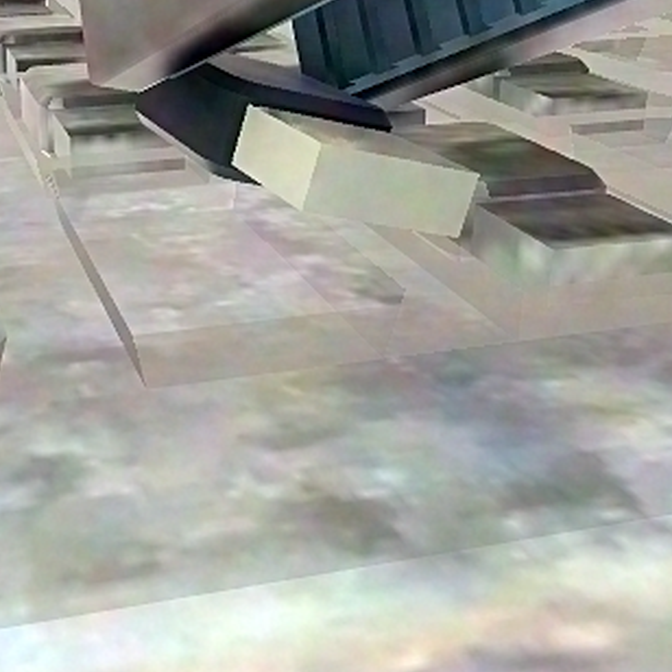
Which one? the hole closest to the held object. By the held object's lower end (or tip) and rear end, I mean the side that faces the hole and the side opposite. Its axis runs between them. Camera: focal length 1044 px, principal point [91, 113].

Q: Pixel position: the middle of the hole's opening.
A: [198, 224]

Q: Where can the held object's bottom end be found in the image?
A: [270, 176]

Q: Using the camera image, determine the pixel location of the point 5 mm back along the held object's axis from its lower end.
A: [288, 114]

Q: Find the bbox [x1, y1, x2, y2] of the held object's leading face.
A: [133, 117, 446, 257]

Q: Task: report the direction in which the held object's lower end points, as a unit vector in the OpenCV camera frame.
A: [-0.25, 0.95, 0.17]

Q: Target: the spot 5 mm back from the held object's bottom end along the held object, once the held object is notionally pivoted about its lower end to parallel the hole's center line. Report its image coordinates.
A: [272, 113]

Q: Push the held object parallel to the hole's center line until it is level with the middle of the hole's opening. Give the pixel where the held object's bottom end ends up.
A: [268, 237]

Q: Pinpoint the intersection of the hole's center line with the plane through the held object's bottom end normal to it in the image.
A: [198, 165]

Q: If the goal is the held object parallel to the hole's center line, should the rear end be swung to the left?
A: yes

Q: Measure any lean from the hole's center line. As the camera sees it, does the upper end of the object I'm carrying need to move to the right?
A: No

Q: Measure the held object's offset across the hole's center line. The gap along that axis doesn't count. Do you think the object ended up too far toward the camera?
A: Yes

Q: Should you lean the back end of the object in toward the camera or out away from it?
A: toward

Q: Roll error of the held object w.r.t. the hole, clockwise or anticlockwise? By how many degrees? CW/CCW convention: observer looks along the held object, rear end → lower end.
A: anticlockwise, 6°

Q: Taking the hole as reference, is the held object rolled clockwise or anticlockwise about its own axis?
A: anticlockwise
